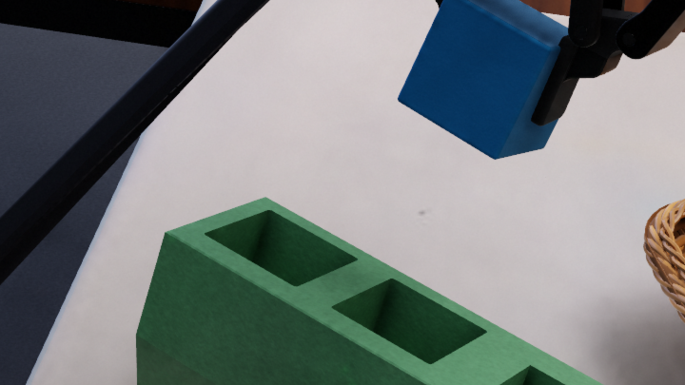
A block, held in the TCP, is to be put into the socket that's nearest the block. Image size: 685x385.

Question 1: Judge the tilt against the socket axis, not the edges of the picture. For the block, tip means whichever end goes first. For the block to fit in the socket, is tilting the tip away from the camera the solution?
Yes
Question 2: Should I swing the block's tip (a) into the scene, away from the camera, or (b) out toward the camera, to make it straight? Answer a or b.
a
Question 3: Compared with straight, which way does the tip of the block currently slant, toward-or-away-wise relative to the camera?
Toward the camera
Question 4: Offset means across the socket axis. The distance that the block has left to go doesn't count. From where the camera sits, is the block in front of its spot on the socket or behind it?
behind
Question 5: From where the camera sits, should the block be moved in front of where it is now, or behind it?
in front
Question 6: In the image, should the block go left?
No
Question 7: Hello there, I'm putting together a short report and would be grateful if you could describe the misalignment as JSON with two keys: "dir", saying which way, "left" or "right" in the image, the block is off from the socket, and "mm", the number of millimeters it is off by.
{"dir": "left", "mm": 3}
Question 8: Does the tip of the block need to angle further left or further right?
Further right
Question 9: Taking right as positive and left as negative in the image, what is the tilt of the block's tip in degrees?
-6°
